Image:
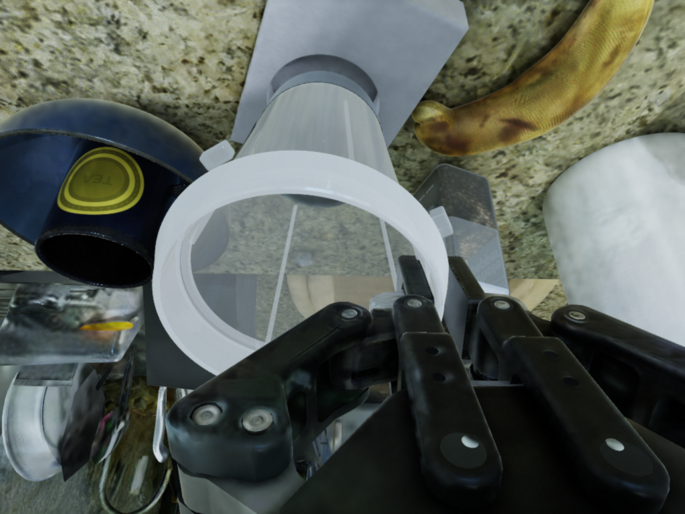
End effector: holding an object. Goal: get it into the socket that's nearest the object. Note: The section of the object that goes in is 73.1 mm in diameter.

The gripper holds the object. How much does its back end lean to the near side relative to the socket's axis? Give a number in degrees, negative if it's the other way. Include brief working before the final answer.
Leading end at x=321, y=129
50 mm back along its center line: x=317, y=166
If it were straight, that would be at x=317, y=190
The difference has a component of 20.4 px to the near side
At about 1.26 px/mm, that's 20.4 / 1.26 = 16.2 mm
Its back end leans asin(16.2 / 50) = 19° that way, so its leading end points to the far side
Answer: 19
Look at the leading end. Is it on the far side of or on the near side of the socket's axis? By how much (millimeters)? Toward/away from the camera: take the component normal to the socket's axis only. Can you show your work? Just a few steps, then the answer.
Leading end at x=321, y=129, socket at x=323, y=106
Gap along the axis ≈ 35.0 mm
Pushed straight in, it lands at x=324, y=93
Its miss has a component of 12.7 px to the near side
Scale that way ≈ 1.24 px/mm
Offset = 12.7 / 1.24 = 10.2 mm
Answer: near side, 10.2 mm
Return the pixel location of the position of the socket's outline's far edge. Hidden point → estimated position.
x=319, y=147
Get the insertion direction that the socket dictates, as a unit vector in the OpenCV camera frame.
[0.03, -0.84, 0.54]
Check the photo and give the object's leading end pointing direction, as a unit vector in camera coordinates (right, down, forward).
[0.01, -0.62, 0.79]
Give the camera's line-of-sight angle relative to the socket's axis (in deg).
39 deg
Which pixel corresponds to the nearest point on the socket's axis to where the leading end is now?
x=320, y=141
